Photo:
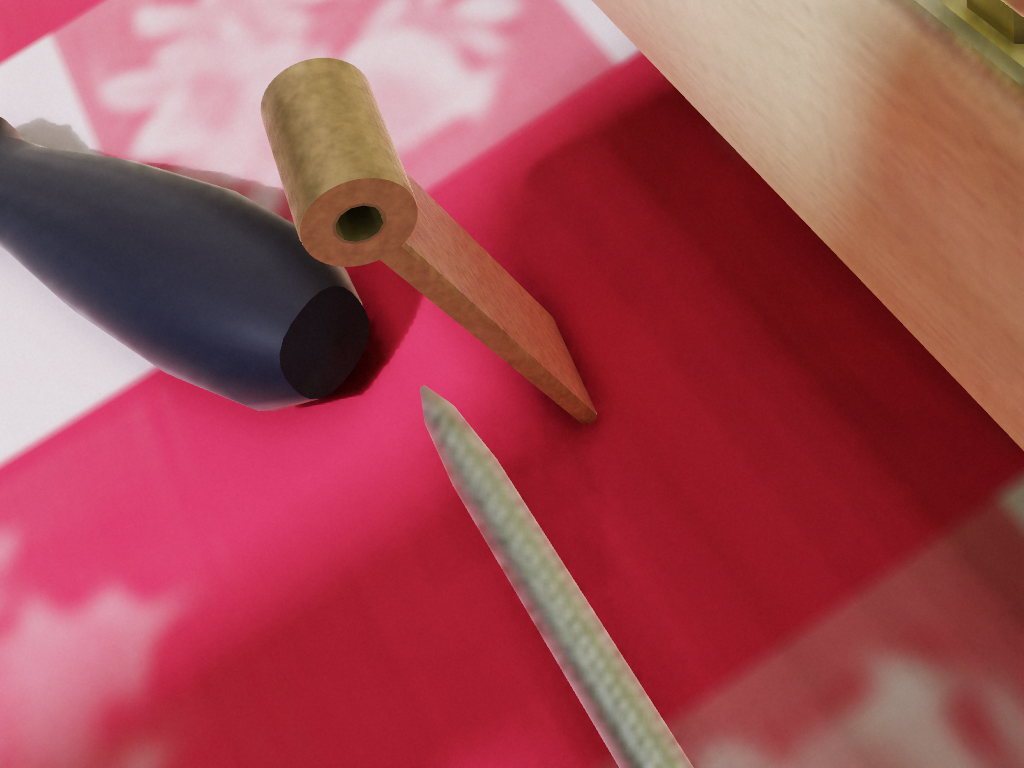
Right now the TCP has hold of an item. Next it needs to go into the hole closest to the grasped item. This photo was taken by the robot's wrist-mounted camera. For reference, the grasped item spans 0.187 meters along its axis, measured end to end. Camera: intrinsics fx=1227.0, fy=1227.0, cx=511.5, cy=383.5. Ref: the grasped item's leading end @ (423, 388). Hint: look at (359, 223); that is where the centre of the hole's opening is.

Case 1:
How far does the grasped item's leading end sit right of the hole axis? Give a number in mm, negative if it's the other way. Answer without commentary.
0.5
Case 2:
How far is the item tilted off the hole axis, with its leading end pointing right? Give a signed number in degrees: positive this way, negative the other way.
-9
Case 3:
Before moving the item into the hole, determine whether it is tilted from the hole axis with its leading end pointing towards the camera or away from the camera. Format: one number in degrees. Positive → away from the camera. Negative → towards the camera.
8
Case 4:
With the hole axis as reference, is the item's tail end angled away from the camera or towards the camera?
Towards
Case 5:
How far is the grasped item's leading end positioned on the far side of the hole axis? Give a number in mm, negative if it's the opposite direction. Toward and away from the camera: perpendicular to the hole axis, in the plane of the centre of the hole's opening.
1.6
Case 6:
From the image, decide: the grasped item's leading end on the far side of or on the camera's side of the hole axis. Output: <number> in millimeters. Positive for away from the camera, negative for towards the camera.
1.6
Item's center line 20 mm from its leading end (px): (513, 535)
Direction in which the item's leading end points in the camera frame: [-0.43, -0.63, 0.65]
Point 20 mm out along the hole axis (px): (411, 368)
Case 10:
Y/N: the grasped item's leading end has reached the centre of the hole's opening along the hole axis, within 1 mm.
No
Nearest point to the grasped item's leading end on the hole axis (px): (415, 380)
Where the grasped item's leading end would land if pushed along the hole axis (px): (367, 232)
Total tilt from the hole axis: 12°
